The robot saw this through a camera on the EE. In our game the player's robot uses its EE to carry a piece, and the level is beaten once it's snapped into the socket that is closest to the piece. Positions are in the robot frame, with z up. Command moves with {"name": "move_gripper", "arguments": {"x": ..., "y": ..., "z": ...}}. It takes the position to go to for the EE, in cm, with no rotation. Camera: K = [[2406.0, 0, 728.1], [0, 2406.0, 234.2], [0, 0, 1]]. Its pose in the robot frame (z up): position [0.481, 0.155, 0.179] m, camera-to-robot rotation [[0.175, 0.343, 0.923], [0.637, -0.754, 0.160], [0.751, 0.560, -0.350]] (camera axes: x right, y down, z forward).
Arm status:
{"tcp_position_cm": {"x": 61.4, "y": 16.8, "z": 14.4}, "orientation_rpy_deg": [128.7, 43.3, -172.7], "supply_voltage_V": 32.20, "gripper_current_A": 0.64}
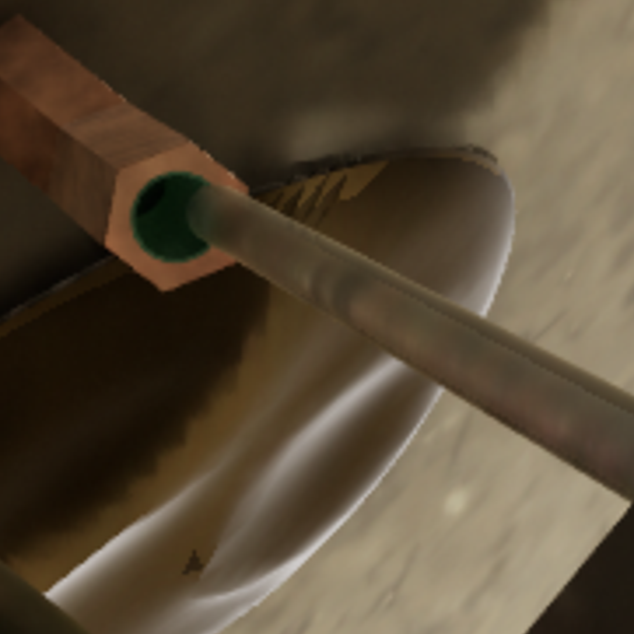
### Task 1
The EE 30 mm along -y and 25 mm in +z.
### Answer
{"name": "move_gripper", "arguments": {"x": 61.4, "y": 13.8, "z": 16.9}}

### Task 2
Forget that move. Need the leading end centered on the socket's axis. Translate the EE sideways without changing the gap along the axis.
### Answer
{"name": "move_gripper", "arguments": {"x": 61.2, "y": 16.5, "z": 14.2}}

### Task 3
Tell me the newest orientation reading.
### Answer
[128.7, 43.3, -172.7]
